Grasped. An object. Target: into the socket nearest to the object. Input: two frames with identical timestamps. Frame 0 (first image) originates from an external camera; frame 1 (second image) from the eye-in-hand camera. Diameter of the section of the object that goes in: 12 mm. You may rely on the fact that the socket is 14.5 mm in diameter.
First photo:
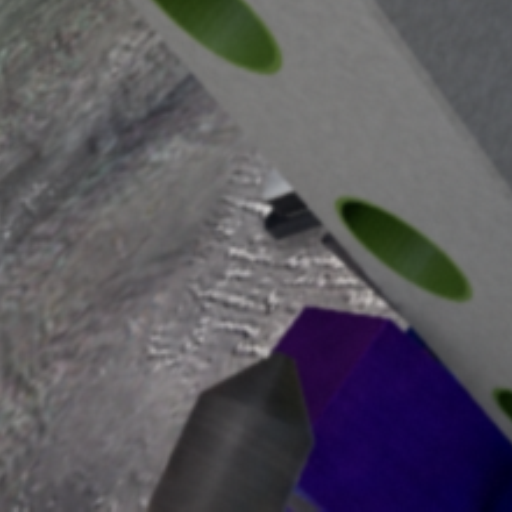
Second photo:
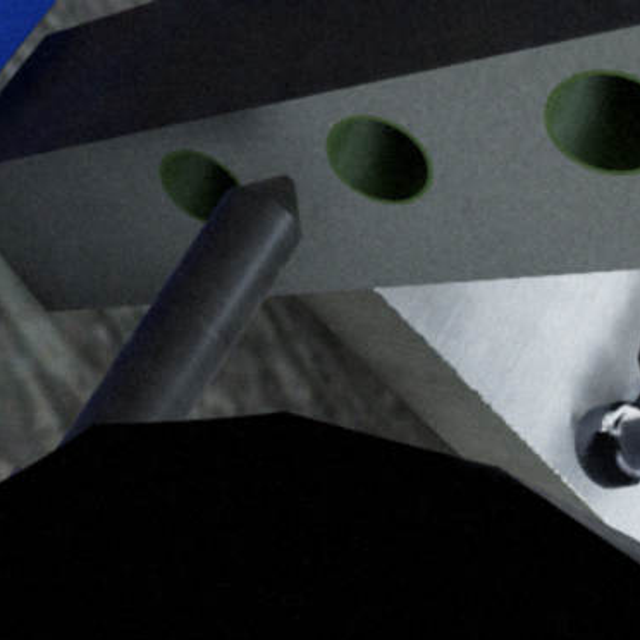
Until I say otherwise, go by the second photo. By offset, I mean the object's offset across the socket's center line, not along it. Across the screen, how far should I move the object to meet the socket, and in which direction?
9.2 mm to the right
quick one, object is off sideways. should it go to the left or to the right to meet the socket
to the right
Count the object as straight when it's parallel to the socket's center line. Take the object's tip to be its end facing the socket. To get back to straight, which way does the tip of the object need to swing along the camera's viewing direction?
Away from the camera
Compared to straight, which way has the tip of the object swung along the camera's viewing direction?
Toward the camera
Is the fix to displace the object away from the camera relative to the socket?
Yes
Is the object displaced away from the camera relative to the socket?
No
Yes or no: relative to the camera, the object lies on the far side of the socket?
No
